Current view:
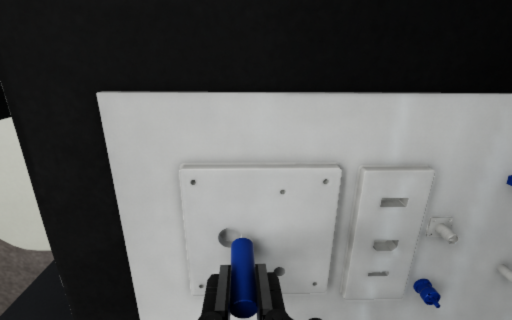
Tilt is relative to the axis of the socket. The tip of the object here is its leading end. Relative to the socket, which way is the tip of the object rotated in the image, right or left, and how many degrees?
Left, 2 degrees
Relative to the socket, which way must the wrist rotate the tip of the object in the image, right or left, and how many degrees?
Right, 2 degrees
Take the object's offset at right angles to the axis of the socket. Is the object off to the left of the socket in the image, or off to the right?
It's off to the right.
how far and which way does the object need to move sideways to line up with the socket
9.2 mm left
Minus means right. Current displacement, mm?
-9.2 mm
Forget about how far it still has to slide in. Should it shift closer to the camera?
Yes
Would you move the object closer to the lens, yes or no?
Yes
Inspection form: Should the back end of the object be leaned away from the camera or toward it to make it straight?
The back end should be leaned 6° toward the camera.
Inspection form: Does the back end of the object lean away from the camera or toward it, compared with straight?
The back end leans 6° away from the camera.
